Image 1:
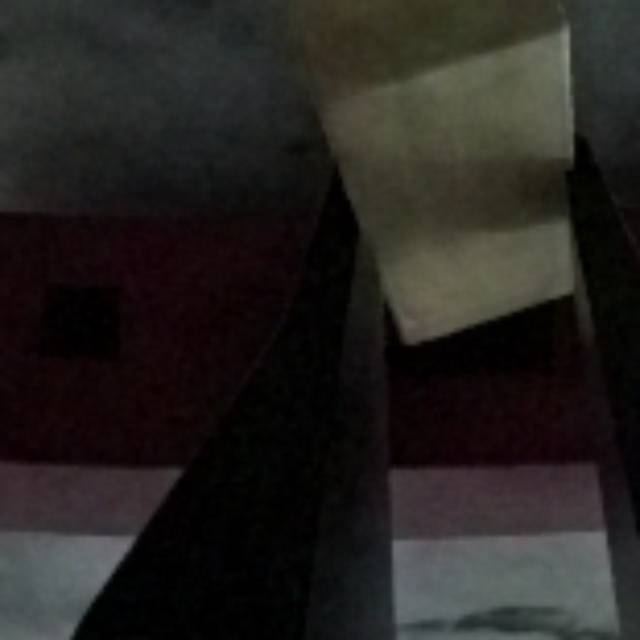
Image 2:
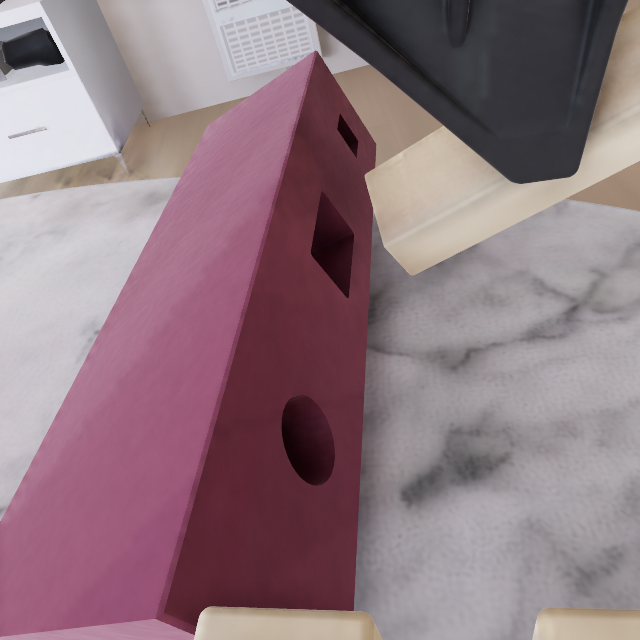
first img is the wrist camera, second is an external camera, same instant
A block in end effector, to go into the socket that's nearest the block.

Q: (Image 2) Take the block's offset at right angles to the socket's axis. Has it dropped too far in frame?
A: Yes

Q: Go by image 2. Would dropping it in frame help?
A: No

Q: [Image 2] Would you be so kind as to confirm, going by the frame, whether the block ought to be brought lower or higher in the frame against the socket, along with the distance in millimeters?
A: Higher, 1.6 mm

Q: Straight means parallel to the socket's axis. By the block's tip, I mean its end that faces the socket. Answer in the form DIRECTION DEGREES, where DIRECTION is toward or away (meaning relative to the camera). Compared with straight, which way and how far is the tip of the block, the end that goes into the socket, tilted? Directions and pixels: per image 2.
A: toward 4.2

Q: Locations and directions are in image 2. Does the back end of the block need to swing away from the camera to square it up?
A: No

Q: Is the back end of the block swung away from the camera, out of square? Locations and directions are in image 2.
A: Yes

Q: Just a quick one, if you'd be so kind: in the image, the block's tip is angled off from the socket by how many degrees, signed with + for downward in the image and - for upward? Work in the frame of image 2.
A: +3.9°

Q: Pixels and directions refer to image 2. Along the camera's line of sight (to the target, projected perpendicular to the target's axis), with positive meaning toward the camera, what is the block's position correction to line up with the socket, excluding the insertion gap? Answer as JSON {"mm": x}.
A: {"mm": 1.0}

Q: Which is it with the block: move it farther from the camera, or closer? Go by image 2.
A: Move it closer to the camera, 1.0 mm.
